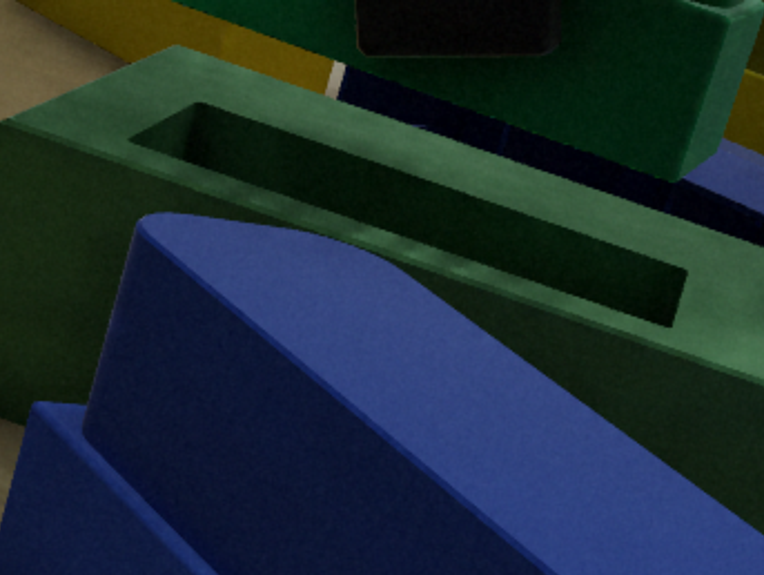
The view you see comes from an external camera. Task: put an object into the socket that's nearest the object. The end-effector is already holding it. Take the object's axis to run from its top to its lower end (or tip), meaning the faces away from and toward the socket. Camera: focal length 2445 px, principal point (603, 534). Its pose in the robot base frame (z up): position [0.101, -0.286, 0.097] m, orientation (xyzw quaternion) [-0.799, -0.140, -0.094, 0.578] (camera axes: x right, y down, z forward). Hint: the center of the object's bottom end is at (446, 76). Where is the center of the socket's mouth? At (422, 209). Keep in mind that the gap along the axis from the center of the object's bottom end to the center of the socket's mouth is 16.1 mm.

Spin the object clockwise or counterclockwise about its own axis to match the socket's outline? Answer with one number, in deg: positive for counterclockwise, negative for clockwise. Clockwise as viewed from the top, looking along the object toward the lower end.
+6
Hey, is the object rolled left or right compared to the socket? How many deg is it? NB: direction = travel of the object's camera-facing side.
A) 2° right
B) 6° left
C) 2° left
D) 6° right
B
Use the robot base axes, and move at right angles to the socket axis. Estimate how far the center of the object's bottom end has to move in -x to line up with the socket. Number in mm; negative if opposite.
-1.7
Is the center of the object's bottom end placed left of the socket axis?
yes
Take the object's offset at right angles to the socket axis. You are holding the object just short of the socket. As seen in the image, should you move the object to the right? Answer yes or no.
Yes
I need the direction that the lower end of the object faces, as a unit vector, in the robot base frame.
[0.00, 0.00, -1.00]
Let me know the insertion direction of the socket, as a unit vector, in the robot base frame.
[0.00, 0.00, -1.00]
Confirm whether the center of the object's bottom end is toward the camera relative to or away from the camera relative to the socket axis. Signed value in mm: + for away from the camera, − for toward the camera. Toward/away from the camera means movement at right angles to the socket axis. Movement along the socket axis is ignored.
-0.6
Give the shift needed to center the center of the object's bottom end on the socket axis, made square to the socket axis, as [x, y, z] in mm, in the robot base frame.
[1.7, 0.9, 0.0]
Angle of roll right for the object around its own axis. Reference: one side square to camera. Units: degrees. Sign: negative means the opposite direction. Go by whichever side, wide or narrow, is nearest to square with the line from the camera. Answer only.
-13
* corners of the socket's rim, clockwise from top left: (124, 140), (198, 100), (688, 270), (671, 329)
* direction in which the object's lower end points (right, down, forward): [-0.31, 0.90, 0.31]
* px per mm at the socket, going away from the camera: 1.8
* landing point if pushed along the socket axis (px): (407, 205)
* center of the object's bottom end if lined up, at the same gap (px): (461, 80)
